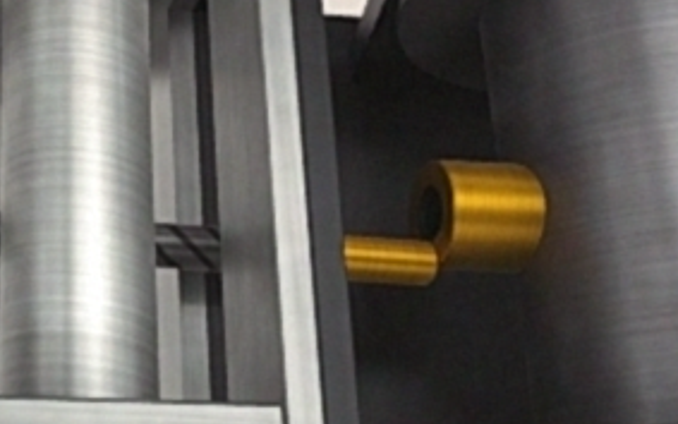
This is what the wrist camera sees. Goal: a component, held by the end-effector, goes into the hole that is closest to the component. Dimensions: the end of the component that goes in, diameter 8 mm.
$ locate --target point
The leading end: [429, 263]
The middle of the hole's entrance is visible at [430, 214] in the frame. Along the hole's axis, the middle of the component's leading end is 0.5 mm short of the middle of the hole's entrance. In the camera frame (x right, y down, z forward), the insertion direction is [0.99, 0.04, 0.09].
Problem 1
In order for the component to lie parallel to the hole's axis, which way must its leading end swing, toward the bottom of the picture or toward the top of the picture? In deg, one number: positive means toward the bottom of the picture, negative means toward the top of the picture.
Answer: -1
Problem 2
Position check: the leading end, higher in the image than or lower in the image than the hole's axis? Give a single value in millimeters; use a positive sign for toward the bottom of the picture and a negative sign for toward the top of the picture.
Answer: 9.0
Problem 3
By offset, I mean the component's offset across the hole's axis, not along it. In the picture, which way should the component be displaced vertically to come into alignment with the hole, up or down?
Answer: Up
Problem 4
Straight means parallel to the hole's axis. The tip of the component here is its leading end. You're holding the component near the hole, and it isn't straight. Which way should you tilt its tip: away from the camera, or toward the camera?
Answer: toward
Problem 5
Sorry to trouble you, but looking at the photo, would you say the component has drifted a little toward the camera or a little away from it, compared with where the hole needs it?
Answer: toward
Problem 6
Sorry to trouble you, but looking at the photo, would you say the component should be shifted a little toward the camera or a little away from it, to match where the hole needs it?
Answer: away
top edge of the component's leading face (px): [430, 241]
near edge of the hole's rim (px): [441, 214]
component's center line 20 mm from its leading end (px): [325, 256]
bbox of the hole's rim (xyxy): [419, 189, 441, 239]
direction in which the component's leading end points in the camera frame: [0.98, 0.07, 0.17]
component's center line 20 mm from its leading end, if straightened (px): [322, 259]
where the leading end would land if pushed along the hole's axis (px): [431, 263]
